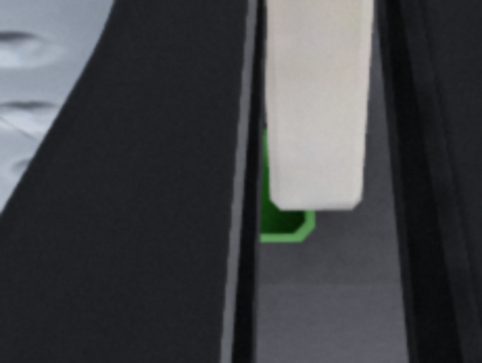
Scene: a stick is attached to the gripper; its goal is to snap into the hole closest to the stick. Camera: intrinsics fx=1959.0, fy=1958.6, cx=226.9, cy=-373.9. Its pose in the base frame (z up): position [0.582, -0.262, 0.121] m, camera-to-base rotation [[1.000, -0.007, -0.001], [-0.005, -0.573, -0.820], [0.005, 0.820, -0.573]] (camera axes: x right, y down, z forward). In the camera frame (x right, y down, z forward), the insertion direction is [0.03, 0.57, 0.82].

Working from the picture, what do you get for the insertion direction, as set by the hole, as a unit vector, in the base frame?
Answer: [0.02, -1.00, 0.00]

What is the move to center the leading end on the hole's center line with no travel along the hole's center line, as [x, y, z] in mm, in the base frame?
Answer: [-7.0, -0.2, -2.9]

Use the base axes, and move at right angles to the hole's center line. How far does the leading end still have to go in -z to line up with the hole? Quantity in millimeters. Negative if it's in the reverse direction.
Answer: 2.9

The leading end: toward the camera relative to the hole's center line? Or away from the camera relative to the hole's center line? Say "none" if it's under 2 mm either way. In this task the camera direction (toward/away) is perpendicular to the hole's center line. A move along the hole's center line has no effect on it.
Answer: Toward

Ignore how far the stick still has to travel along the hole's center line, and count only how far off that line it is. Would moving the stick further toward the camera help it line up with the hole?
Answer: No

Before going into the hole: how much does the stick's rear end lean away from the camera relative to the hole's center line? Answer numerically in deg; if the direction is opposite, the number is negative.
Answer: 1

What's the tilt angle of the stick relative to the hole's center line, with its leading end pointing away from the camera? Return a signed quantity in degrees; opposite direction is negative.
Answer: -1
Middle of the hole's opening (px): [249, 184]
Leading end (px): [315, 171]
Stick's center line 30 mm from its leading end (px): [316, 53]
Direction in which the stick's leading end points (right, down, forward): [0.03, 0.58, 0.81]

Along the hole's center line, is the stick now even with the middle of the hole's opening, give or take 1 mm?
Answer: No
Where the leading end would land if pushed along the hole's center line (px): [314, 210]
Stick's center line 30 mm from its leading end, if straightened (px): [317, 56]
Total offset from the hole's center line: 7.6 mm
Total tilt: 1 degree
